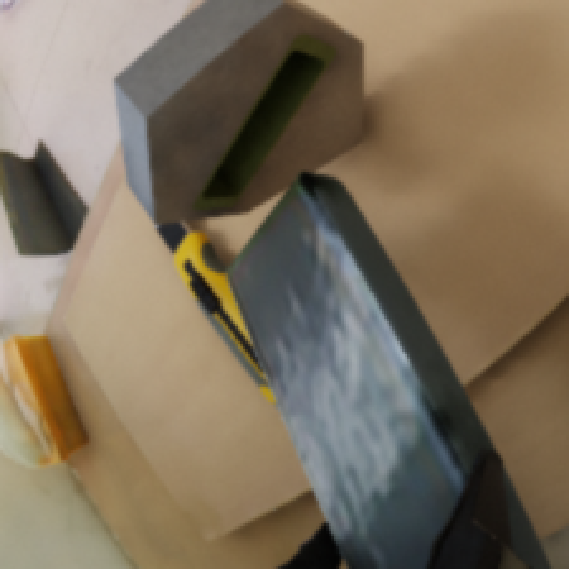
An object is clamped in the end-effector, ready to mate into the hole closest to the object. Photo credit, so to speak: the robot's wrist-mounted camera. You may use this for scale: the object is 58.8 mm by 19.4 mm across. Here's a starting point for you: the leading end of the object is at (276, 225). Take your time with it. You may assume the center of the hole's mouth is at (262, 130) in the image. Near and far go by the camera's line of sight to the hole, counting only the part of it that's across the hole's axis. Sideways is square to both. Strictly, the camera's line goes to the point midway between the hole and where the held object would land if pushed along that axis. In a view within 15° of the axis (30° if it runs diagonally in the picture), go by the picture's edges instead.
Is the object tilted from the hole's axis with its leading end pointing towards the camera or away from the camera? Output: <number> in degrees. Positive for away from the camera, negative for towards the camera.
12

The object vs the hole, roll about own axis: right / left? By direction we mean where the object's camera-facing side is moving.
left

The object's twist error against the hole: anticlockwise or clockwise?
The twist error is anticlockwise.

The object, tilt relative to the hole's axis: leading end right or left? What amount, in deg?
right, 12 degrees

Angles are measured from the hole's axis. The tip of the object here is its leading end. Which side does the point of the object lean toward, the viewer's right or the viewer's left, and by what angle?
The viewer's right, 12°

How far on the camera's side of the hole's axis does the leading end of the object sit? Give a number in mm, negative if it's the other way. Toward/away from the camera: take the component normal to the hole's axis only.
-29.3
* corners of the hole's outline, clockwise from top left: (293, 48), (327, 61), (238, 196), (199, 199)
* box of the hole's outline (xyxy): [199, 48, 327, 199]
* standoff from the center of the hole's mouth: 16.3 mm
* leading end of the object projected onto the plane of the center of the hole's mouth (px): (250, 195)
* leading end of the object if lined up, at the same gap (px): (293, 162)
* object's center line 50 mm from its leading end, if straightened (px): (365, 327)
